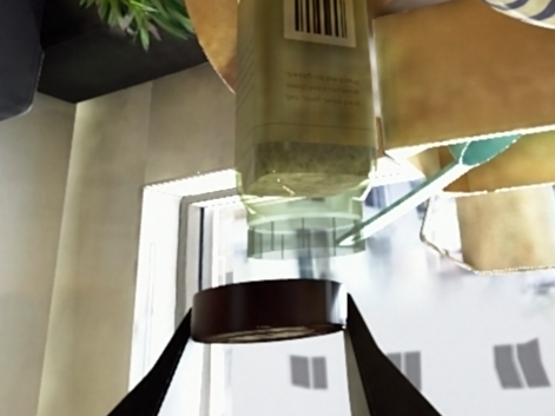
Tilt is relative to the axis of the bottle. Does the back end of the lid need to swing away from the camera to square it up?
Yes
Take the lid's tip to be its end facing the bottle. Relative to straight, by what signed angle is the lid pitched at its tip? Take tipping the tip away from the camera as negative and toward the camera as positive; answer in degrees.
-7°
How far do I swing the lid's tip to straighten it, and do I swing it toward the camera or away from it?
7°, toward the camera
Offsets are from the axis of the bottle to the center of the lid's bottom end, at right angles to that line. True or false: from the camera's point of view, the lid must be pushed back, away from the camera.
True
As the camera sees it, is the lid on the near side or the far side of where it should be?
the near side
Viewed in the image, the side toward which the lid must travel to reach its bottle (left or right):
Right
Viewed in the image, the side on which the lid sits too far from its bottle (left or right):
Left
